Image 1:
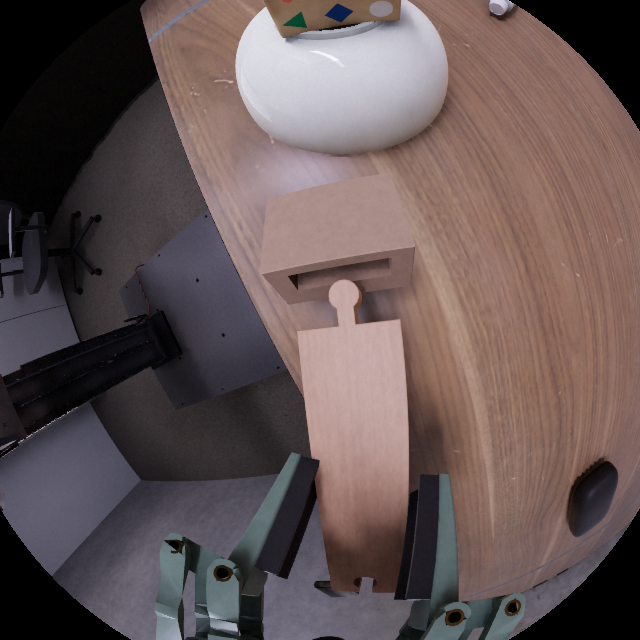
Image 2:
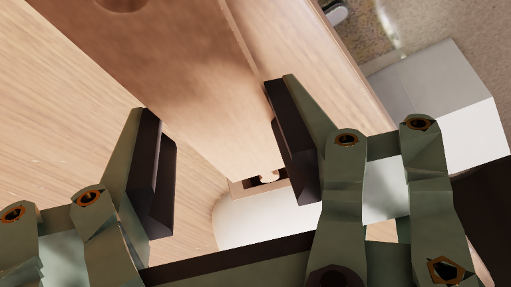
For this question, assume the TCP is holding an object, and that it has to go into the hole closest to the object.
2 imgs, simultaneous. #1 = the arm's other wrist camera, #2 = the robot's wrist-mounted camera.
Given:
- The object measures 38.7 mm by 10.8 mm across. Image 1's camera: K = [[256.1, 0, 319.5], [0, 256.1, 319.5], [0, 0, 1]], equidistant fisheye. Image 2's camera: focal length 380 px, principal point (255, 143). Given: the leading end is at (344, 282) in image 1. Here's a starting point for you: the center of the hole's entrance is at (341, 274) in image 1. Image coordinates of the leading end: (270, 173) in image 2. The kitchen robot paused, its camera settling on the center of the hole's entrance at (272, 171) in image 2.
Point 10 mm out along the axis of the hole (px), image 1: (343, 297)
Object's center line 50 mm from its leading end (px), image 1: (357, 409)
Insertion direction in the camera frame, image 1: [-0.05, -0.93, 0.38]
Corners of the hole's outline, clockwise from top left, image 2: (238, 169), (302, 151), (307, 172), (243, 189)
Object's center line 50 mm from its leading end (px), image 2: (246, 142)
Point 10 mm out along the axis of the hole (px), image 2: (269, 171)
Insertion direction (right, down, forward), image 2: [0.22, 0.07, 0.97]
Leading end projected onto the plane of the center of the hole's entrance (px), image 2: (271, 173)
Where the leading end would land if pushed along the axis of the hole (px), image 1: (343, 272)
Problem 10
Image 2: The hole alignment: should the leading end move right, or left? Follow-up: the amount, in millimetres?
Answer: Right, 0.7 mm
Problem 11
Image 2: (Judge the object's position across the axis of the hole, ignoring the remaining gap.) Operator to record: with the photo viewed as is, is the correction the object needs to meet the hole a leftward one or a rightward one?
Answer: Rightward
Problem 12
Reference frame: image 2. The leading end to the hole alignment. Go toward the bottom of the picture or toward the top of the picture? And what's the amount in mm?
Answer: Up, 1.5 mm
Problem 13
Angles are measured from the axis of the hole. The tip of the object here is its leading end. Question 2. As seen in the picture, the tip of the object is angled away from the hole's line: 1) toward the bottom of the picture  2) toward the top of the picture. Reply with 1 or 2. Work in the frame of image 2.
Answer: 1
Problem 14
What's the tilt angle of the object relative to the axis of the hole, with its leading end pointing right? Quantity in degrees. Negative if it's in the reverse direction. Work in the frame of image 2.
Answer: 3
